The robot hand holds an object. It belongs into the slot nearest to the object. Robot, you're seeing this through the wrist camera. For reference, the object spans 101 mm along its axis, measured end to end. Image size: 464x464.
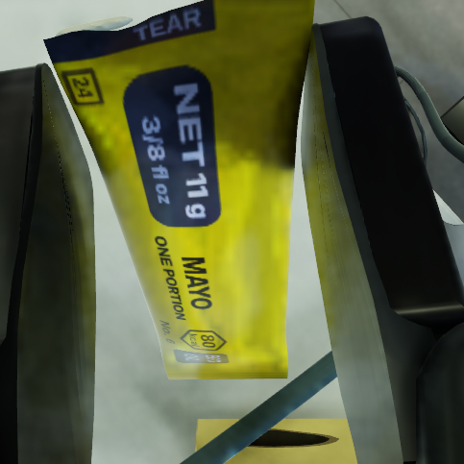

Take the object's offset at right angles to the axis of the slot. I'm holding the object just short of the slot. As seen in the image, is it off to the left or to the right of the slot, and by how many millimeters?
To the left, 11 mm

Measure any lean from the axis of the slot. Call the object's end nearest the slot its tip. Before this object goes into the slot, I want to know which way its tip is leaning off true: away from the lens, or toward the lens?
Away from the lens
